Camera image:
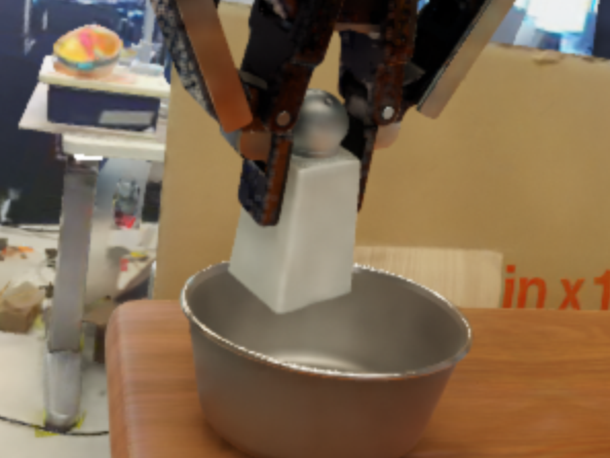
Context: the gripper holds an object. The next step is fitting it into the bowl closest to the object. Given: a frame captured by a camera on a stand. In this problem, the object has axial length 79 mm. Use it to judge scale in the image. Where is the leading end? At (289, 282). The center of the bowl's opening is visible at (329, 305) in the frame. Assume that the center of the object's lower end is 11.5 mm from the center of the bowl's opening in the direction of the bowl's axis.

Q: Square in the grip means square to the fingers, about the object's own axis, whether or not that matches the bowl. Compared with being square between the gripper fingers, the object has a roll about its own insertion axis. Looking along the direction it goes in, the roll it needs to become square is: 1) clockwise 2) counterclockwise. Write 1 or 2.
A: 1
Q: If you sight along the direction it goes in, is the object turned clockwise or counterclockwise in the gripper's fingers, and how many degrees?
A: Counterclockwise, 8 degrees
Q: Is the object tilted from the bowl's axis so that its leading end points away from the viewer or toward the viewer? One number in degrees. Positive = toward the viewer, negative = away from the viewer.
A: -10
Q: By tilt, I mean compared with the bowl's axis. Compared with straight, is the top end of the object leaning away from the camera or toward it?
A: Toward
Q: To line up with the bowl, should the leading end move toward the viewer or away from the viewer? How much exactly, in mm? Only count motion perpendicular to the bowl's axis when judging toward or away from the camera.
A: Unclear from this view: somewhere between 8.0 mm away and 17.0 mm away. A closer look or another angle would help.
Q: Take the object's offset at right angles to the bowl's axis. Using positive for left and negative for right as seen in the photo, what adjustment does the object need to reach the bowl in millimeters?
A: -17.3 mm
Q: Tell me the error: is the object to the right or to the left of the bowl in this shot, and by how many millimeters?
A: To the left, 17.3 millimeters
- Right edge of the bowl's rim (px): (466, 325)
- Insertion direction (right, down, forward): [-0.16, 0.97, 0.19]
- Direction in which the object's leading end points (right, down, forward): [-0.16, 0.92, 0.36]
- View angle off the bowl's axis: 68°
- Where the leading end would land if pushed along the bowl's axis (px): (285, 310)
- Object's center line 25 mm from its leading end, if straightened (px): (298, 221)
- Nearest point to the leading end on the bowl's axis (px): (333, 278)
